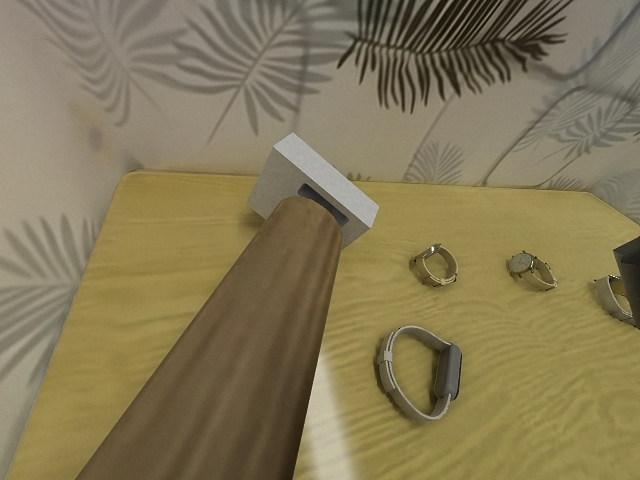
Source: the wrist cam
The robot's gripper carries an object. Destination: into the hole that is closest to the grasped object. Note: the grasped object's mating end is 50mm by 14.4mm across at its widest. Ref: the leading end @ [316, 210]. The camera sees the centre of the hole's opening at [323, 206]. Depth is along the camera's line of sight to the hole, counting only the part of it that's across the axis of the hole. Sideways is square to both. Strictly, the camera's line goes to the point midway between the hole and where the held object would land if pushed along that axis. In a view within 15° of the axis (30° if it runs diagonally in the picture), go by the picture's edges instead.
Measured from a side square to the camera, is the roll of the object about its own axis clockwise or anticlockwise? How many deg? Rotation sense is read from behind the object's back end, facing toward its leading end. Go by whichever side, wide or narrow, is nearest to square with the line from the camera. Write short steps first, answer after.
Across its leading end, its midline runs from [306, 203] to [325, 216]
Square to the camera, that would run from [305, 205] to [326, 215]
So it's rolled about 12° clockwise
So: Clockwise, 12°
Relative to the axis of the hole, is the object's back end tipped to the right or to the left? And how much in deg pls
Right, 6°
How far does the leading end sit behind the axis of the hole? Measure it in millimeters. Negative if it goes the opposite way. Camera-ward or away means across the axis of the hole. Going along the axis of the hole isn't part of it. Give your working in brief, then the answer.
Leading end at [316, 210], hole at [323, 206]
Gap along the axis ≈ 26.5 mm
Pushed straight in, it lands at [328, 193]
Its miss has a component of 13.9 px toward the viewer
Scale that way ≈ 0.94 px/mm
Offset = 13.9 / 0.94 = 14.8 mm
So: -14.8
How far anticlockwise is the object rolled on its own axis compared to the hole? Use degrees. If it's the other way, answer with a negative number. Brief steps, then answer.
Across its leading end, its midline runs from [306, 203] to [325, 216]
Matched to the hole, that would run from [306, 203] to [325, 217]
So it's rolled about 2° anticlockwise
So: 2
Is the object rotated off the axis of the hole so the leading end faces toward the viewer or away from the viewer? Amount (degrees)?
Away, 10°
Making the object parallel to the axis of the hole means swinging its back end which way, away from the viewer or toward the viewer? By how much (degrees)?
Away, 10°
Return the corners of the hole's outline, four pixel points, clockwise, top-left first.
[304, 181], [350, 219], [340, 228], [296, 192]
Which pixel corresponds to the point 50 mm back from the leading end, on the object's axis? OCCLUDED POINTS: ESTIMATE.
[297, 252]
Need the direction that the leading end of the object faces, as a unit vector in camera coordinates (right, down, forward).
[0.20, -0.58, 0.79]
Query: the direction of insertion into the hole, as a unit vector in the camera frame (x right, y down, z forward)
[0.37, -0.63, 0.68]
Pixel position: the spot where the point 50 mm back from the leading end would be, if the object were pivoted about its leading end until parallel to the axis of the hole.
[284, 255]
